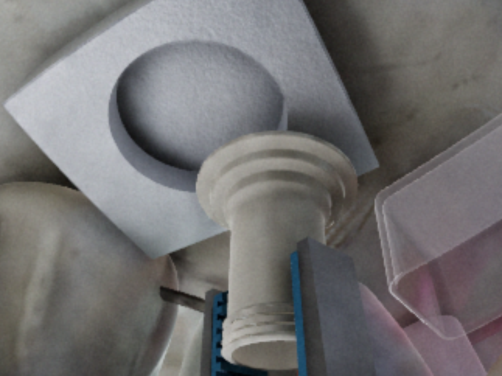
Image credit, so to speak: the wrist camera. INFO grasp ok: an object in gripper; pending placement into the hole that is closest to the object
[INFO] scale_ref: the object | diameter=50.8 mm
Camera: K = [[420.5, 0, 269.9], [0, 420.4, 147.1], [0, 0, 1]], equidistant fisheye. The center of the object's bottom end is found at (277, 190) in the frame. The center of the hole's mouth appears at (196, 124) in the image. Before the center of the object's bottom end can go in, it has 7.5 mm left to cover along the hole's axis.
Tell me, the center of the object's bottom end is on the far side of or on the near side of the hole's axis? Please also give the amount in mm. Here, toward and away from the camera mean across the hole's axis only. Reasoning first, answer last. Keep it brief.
Leading end at (277, 190), hole at (196, 124)
Gap along the axis ≈ 7.5 mm
Pushed straight in, it lands at (275, 175)
Its miss has a component of 52.1 px to the far side
Scale that way ≈ 2.56 px/mm
Offset = 52.1 / 2.56 = 20.4 mm
=> Far side, 20.4 mm

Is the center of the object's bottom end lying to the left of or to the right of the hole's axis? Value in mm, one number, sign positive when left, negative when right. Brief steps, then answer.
Leading end at (277, 190), hole at (196, 124)
Gap along the axis ≈ 7.5 mm
Pushed straight in, it lands at (275, 175)
Its miss has a component of 77.7 px right
Scale that way ≈ 3.19 px/mm
Offset = 77.7 / 3.19 = 24.4 mm
=> -24.4

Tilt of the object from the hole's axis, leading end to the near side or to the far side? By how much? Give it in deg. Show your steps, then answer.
If it were straight, the object would be seen about 42° from end-on
It's seen about 49° from end-on
Its rear end leans 49 - 42 = 7° to the far side, so its leading end points to the near side
=> Near side, 7°

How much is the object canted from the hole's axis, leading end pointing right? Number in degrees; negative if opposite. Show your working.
Leading end at (277, 190)
50 mm back along its center line: (280, 342)
If it were straight, that would be at (295, 331)
The difference has a component of 13.1 px left
At about 4.14 px/mm, that's 13.1 / 4.14 = 3.2 mm
Its rear end leans asin(3.2 / 50) = 4° that way, so its leading end points right
=> 4
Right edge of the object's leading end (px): (355, 191)
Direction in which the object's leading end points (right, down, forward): [-0.01, -0.69, 0.73]
